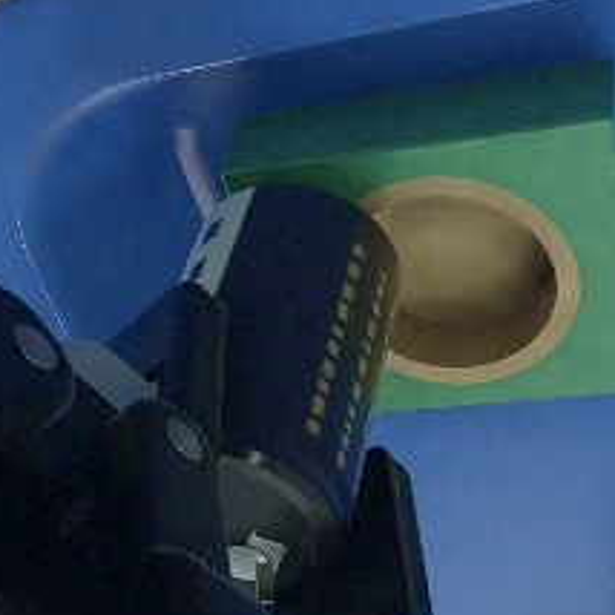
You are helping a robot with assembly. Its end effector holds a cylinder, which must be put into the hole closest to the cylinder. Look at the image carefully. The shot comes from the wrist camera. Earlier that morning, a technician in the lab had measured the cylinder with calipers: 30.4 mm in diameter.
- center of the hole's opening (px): (446, 285)
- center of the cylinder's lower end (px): (298, 265)
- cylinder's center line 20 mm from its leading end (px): (270, 357)
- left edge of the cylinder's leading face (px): (197, 242)
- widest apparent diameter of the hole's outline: 218 px
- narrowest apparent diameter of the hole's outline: 170 px
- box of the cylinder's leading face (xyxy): [196, 180, 402, 345]
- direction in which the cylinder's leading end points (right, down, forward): [0.21, -0.59, 0.78]
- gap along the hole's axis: 3.1 mm
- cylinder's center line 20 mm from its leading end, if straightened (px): (272, 354)
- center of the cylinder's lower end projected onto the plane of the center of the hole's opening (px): (302, 253)
